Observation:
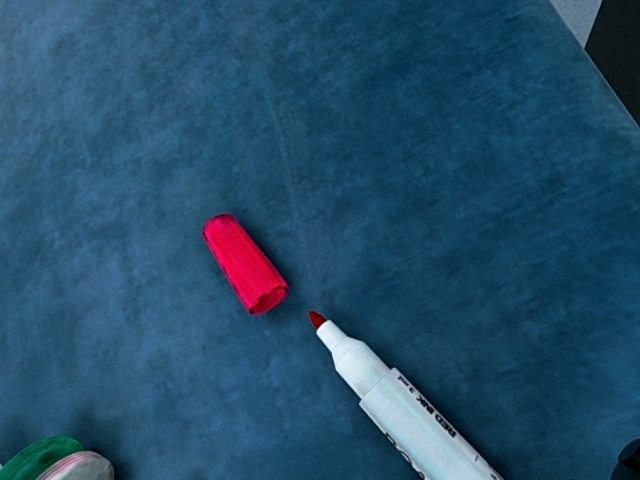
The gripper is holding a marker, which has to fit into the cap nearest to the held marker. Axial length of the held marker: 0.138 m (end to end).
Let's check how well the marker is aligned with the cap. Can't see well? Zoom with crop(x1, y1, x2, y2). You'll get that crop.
crop(220, 260, 400, 440)
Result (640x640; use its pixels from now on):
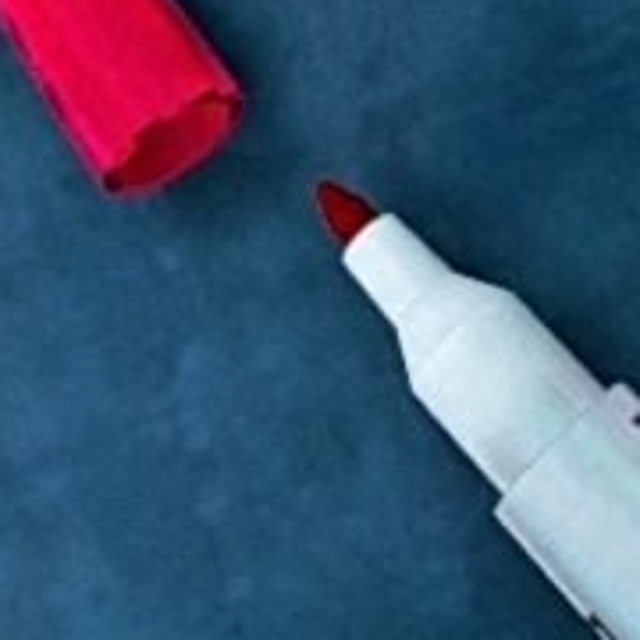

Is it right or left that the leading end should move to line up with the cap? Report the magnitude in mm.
Left, 9 mm

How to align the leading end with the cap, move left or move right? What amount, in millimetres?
Left, 9 mm

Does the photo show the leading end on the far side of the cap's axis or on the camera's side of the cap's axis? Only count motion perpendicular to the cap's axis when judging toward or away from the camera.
Camera's side

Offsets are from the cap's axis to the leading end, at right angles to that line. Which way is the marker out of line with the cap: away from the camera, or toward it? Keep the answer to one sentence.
It is out of line toward the camera.

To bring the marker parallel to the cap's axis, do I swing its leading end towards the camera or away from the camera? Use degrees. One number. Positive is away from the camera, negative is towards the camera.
-3

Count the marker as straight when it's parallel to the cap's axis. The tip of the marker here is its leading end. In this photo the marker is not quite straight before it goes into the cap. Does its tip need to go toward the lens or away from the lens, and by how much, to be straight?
Toward the lens, 3°

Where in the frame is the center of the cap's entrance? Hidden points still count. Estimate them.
[176, 143]

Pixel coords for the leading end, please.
[319, 184]

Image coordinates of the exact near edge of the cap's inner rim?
[160, 125]

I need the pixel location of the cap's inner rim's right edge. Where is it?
[228, 106]

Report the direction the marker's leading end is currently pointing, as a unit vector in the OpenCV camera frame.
[-0.65, -0.62, 0.43]

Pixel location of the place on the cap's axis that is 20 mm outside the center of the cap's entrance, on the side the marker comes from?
[287, 304]

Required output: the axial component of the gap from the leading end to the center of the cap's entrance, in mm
14 mm

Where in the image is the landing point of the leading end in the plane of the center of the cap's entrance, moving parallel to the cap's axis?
[241, 77]

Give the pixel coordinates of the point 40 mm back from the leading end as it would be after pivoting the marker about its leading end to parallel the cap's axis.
[591, 555]
